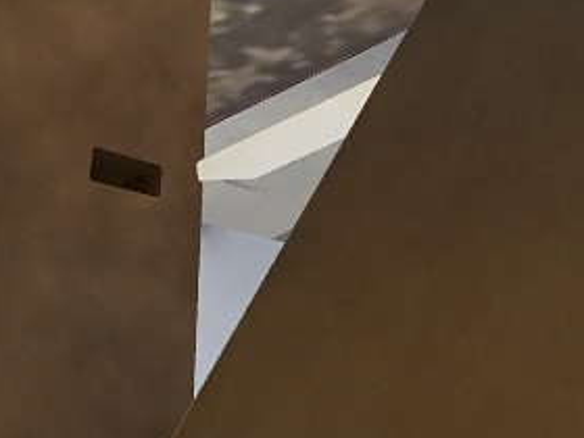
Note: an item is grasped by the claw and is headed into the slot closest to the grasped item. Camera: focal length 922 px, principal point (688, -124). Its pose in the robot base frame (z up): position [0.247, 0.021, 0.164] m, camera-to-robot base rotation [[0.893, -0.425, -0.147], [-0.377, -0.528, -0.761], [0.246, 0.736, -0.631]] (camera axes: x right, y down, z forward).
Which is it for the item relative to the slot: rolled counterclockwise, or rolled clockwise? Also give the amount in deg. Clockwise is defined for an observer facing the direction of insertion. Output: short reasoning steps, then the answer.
Across its leading end, its midline runs from (225, 161) to (227, 180)
Matched to the slot, that would run from (227, 161) to (225, 180)
So it's rolled about 12° counterclockwise
Final answer: counterclockwise, 12°
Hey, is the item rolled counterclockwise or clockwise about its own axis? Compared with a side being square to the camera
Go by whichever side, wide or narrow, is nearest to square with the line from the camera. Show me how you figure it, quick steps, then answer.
Across its leading end, its midline runs from (225, 161) to (227, 180)
Square to the camera, that would run from (222, 162) to (229, 179)
So it's rolled about 20° clockwise
Final answer: clockwise
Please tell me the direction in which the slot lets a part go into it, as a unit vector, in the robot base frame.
[-1.00, 0.00, 0.00]
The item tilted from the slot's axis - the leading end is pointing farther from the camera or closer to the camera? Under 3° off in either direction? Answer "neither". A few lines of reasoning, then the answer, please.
If it were straight, the item would be seen about 51° from end-on
It's seen about 42° from end-on
Its tail end leans 51 - 42 = 9° closer to the camera, so its leading end points farther from the camera
Final answer: farther
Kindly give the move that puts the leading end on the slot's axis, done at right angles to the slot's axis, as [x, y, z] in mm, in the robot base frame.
[0.0, 2.3, -3.6]
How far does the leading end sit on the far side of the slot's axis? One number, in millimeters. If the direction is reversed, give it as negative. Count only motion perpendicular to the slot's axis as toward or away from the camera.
-0.3
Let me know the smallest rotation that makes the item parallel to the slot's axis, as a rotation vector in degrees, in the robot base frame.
[0, 5, -7]
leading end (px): (226, 170)
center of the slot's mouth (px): (127, 172)
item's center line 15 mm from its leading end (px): (330, 121)
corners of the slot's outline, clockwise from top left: (93, 146), (162, 165), (160, 198), (89, 180)
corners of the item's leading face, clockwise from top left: (195, 162), (253, 160), (255, 178), (196, 181)
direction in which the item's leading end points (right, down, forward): [-0.86, 0.43, 0.29]
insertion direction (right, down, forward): [-0.89, 0.42, 0.15]
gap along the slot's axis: 11.3 mm
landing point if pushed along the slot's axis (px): (140, 210)
